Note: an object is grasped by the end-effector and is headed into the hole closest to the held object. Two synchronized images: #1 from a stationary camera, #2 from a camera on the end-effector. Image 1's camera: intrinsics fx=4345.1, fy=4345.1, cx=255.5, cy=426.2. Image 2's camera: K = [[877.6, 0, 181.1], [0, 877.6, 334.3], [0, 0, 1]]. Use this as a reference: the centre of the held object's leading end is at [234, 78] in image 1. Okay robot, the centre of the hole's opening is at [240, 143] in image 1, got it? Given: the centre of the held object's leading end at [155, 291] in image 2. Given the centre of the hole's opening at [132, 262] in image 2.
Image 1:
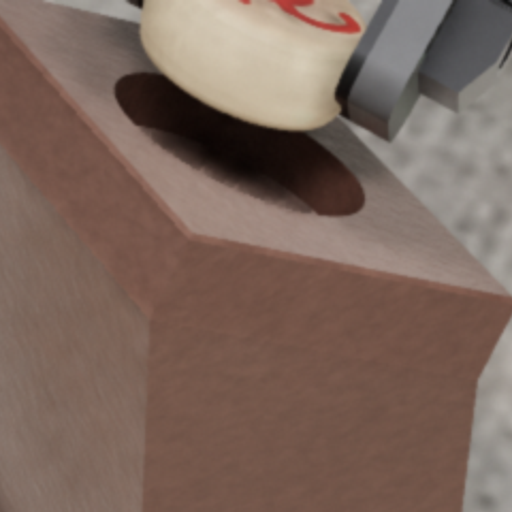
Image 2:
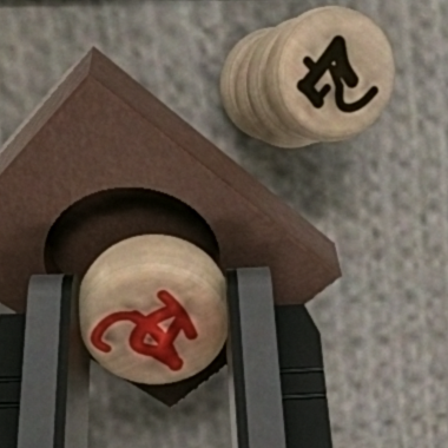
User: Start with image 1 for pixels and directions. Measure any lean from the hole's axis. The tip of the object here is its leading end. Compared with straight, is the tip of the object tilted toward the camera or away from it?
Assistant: The tip is tilted 4.8° away from the camera.
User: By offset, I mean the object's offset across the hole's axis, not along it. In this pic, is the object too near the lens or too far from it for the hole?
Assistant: Too far
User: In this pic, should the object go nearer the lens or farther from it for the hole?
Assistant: Nearer
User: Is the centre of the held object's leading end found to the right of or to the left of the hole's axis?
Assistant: Left
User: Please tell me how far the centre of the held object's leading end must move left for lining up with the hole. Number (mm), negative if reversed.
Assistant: -4
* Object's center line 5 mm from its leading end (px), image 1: [252, 39]
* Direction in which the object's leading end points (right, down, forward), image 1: [-0.39, 0.81, 0.44]
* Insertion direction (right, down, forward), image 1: [-0.42, 0.83, 0.36]
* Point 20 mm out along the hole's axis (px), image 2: [126, 340]
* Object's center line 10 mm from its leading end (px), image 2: [153, 326]
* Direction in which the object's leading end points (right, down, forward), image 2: [0.00, -0.60, 0.80]
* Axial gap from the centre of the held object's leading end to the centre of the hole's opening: 6 mm
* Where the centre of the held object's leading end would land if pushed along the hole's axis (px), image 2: [156, 270]
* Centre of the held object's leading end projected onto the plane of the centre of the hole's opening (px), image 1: [212, 122]
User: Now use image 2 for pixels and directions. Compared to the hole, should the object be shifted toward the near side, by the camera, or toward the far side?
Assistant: Toward the near side, 1 mm.
